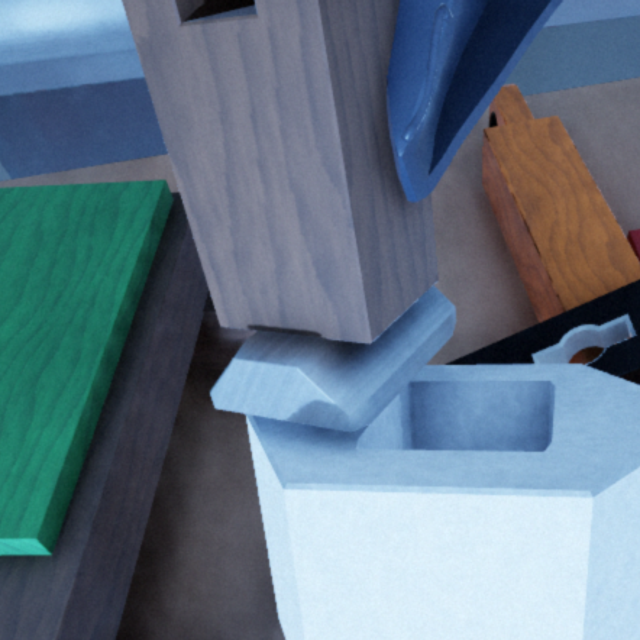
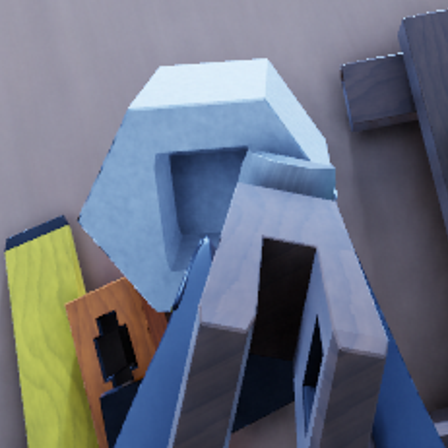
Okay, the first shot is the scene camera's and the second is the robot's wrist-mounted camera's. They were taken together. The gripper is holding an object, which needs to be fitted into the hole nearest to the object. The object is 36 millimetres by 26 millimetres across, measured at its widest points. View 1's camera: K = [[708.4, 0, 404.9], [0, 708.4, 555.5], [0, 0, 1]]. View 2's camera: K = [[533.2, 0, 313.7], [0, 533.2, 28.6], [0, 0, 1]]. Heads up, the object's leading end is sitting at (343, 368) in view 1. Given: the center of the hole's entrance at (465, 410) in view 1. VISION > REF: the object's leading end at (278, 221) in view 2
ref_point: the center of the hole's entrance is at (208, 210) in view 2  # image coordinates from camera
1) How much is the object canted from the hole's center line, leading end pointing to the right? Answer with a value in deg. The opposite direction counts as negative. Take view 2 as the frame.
2

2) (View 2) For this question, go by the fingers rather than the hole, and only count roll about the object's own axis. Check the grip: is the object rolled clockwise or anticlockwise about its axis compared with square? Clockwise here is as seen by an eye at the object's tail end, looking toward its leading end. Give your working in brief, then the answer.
Across its leading end, its midline runs from (231, 212) to (323, 230)
Square in the fingers, that would run from (230, 223) to (324, 219)
So it's rolled about 13° clockwise
Final answer: clockwise

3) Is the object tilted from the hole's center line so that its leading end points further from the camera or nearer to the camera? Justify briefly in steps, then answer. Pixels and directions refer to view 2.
If it were straight, the object would be seen about 32° from end-on
It's seen about 17° from end-on
Its tail end leans 32 - 17 = 15° nearer to the camera, so its leading end points further from the camera
Final answer: further

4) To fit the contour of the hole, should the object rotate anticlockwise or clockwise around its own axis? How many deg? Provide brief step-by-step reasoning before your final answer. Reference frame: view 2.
Across its leading end, its midline runs from (231, 212) to (323, 230)
Matched to the hole, that would run from (230, 225) to (324, 216)
So it's rolled about 16° clockwise
Final answer: anticlockwise, 16 deg
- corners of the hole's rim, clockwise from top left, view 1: (404, 381), (555, 380), (551, 452), (350, 449)
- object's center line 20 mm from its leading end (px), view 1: (318, 238)
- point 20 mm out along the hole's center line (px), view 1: (463, 275)
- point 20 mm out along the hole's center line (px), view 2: (198, 253)
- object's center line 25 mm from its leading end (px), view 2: (278, 255)
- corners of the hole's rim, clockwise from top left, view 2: (152, 153), (251, 145), (261, 263), (167, 272)
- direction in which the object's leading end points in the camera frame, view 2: [-0.07, 0.04, 1.00]
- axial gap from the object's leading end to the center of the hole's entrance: 6.5 mm
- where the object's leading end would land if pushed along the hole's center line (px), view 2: (278, 208)
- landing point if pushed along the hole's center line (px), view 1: (347, 407)
